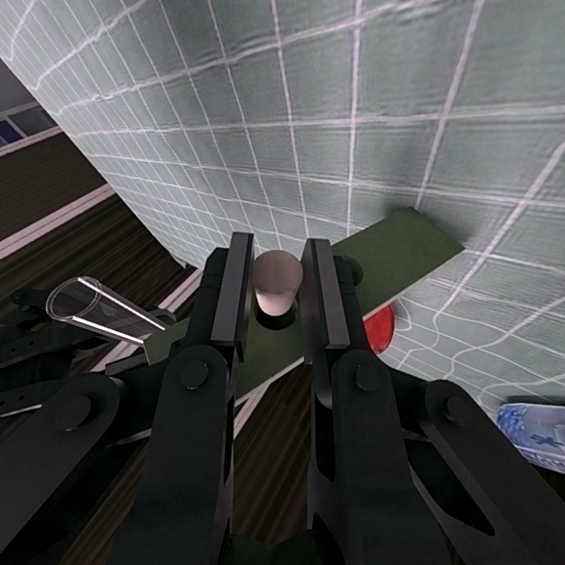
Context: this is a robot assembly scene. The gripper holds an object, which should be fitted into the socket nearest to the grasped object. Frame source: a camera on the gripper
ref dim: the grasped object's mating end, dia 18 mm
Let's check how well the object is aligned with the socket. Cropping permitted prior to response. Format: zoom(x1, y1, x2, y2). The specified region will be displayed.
zoom(230, 260, 330, 360)
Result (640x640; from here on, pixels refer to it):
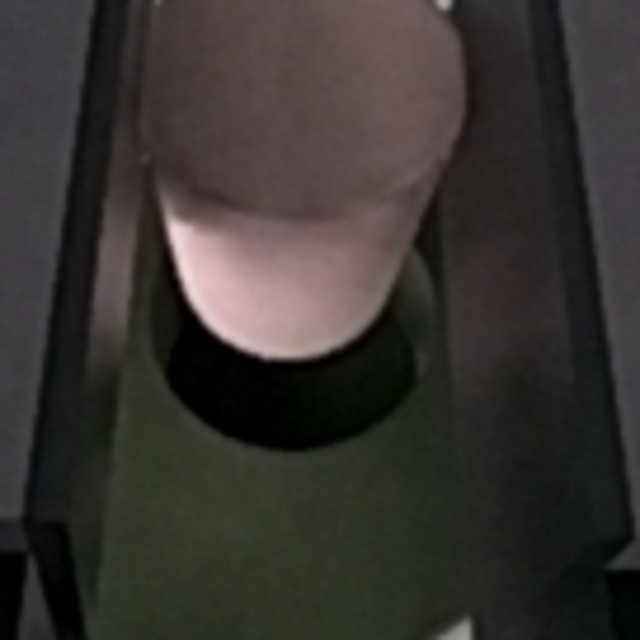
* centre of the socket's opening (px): (292, 310)
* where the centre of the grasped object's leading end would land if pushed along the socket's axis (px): (288, 288)

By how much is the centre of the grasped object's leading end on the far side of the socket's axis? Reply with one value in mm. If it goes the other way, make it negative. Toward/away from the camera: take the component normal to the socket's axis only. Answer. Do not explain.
1.8

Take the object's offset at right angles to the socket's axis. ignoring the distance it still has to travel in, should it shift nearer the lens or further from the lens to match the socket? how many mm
nearer the lens, 1.8 mm
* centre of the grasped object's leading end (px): (287, 260)
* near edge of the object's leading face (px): (288, 361)

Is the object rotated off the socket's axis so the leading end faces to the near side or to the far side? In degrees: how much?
0°
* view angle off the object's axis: 24°
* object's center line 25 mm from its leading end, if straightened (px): (286, 83)
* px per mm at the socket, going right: 12.9
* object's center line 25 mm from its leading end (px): (299, 82)
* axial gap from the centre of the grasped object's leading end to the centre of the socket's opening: 5.3 mm
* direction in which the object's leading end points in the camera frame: [-0.06, 0.49, 0.87]
